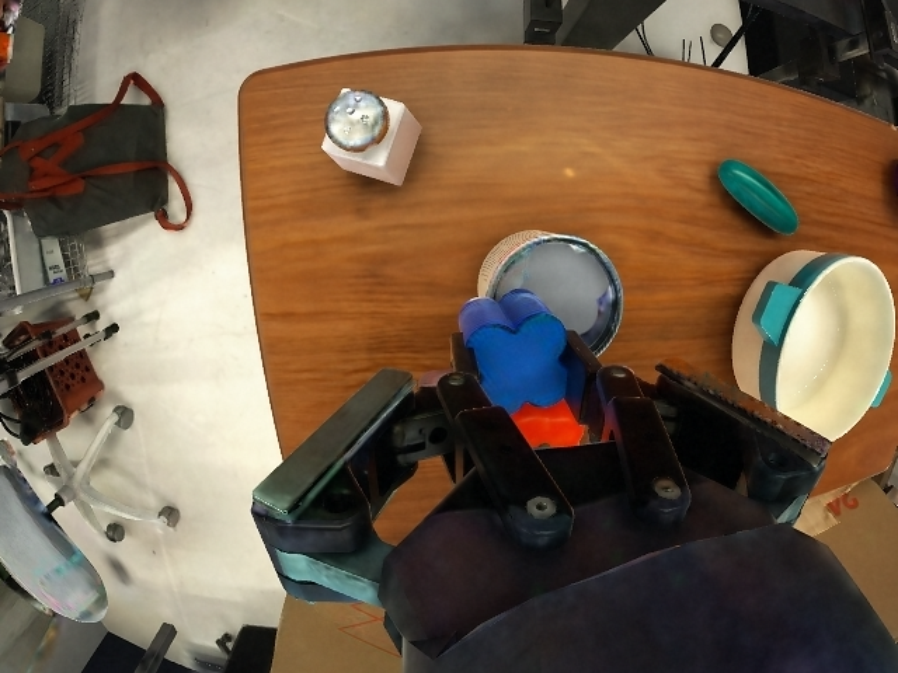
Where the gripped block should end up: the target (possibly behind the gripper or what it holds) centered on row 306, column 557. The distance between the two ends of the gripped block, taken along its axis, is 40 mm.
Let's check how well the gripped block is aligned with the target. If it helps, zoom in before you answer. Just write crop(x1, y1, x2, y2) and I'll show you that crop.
crop(300, 160, 740, 600)
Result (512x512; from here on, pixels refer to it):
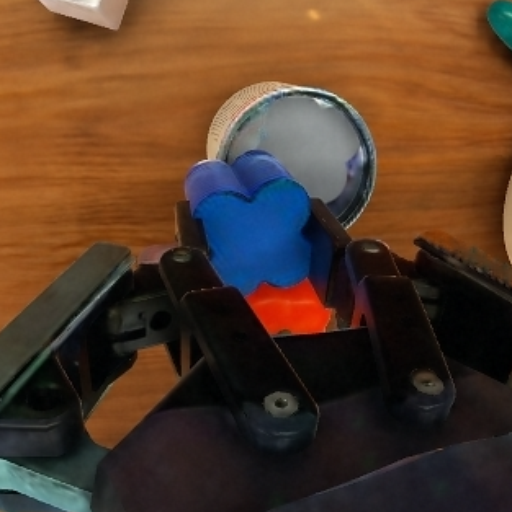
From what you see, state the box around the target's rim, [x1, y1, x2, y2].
[225, 96, 369, 241]
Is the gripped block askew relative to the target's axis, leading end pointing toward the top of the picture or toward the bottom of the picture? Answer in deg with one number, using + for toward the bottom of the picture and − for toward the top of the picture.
-3
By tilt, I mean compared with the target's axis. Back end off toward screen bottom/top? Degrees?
Toward screen bottom, 3°
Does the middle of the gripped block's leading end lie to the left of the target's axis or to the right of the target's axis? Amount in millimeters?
24 mm left
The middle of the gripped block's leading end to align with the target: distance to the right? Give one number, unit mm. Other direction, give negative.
24
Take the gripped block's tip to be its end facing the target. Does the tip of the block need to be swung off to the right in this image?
Yes.
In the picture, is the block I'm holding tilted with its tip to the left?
Yes
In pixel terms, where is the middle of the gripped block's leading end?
[237, 201]
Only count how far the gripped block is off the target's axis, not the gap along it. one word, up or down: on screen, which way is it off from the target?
down
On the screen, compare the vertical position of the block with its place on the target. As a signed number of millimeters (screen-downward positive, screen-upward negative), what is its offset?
+11 mm
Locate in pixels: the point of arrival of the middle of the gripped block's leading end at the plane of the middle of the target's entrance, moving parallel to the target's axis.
[236, 199]
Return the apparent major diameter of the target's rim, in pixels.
148
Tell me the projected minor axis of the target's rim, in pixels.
141
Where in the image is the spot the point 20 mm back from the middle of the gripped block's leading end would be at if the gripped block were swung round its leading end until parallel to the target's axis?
[244, 216]
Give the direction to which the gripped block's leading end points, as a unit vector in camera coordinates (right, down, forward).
[-0.04, -0.32, 0.95]
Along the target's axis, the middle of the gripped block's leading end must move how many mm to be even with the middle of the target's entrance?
3 mm
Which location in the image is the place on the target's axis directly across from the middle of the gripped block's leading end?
[301, 172]
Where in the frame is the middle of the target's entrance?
[299, 170]
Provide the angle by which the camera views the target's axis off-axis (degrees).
18
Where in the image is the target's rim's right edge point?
[369, 171]
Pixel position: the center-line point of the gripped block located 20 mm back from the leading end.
[246, 219]
